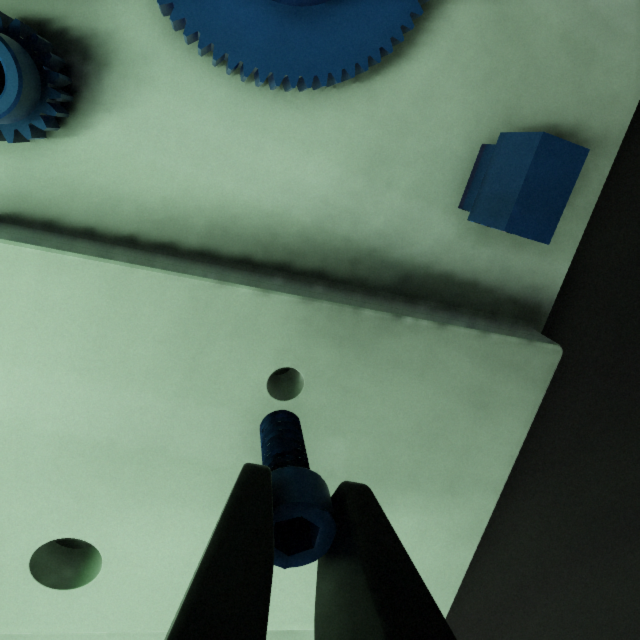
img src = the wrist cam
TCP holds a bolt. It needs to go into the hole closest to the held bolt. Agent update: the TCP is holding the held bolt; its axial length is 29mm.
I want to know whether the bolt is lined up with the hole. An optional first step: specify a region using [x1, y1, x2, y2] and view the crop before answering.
[100, 270, 370, 540]
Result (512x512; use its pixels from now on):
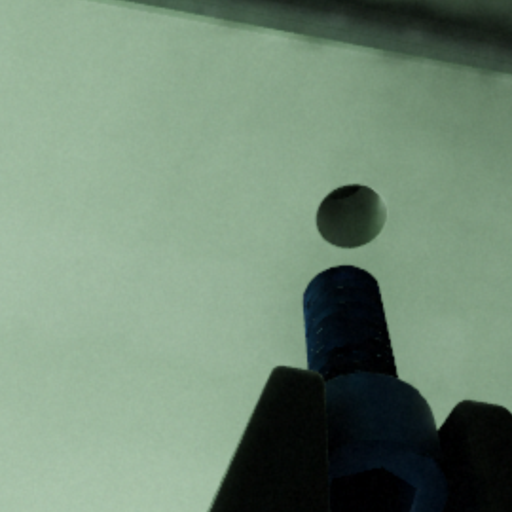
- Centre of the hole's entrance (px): (352, 217)
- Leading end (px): (341, 295)
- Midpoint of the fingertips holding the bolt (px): (358, 417)
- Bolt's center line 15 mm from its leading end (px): (353, 389)
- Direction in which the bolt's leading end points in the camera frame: [-0.15, -0.37, 0.92]
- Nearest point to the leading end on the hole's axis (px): (383, 315)
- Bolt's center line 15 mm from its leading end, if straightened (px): (364, 386)
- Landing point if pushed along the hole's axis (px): (317, 198)
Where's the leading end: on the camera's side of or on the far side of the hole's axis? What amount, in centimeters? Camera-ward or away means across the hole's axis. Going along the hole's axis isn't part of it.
0.40 cm to the camera's side
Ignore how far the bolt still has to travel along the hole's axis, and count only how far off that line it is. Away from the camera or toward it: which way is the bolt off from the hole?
toward
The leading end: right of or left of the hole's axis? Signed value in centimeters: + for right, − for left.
-0.37
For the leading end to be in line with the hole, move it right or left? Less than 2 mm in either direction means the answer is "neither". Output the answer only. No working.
Right
